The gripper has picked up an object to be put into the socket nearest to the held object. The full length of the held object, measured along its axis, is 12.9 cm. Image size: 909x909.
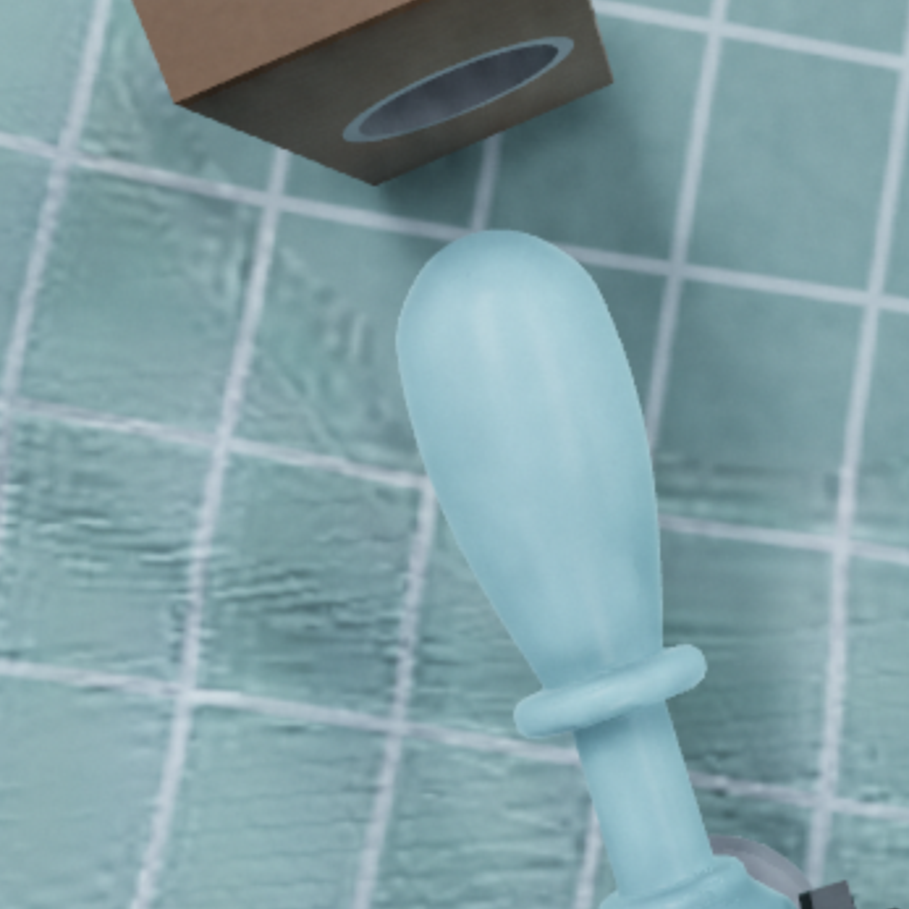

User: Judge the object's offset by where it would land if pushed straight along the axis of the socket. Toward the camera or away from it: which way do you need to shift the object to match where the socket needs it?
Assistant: Away
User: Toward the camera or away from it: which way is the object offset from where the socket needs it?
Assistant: Toward
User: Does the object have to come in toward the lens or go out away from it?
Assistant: out
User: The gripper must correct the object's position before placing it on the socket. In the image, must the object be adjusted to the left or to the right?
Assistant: To the right
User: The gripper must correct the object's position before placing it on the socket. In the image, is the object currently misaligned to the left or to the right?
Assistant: To the left
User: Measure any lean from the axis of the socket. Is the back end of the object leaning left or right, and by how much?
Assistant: Left, 6°
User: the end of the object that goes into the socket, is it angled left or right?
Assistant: right
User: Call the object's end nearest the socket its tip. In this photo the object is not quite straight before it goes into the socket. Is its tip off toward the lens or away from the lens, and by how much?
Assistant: Away from the lens, 9°
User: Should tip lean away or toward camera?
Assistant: toward
